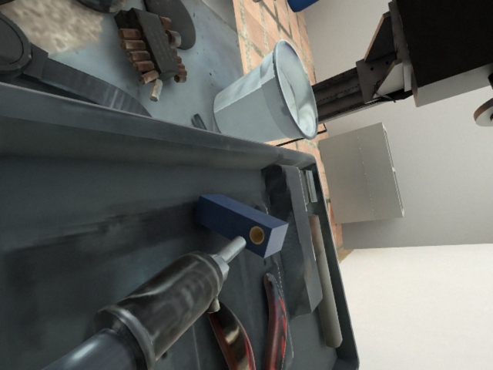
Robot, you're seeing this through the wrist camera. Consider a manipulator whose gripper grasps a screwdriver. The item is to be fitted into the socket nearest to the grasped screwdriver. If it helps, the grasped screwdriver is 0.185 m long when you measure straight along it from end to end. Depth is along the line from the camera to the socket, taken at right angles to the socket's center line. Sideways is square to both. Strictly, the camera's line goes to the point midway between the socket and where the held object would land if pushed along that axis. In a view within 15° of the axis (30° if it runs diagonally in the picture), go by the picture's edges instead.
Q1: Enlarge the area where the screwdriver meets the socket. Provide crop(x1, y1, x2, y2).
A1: crop(200, 190, 300, 290)
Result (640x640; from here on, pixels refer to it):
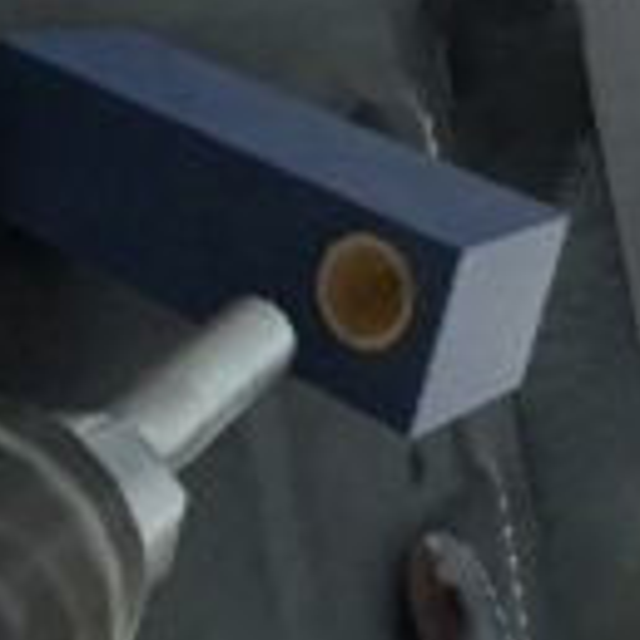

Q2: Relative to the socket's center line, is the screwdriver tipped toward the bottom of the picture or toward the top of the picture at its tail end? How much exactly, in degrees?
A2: 13° down

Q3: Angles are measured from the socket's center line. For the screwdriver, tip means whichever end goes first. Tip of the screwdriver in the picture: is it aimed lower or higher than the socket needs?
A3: higher

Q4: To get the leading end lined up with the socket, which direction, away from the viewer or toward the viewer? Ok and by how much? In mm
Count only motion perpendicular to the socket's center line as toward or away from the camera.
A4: 2.3 mm toward

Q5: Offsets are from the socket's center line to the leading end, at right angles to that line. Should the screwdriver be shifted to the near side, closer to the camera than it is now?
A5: Yes
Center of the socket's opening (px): (364, 291)
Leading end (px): (260, 331)
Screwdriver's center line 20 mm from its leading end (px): (140, 434)
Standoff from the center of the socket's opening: 14.9 mm
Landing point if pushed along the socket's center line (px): (347, 302)
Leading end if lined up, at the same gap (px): (278, 320)
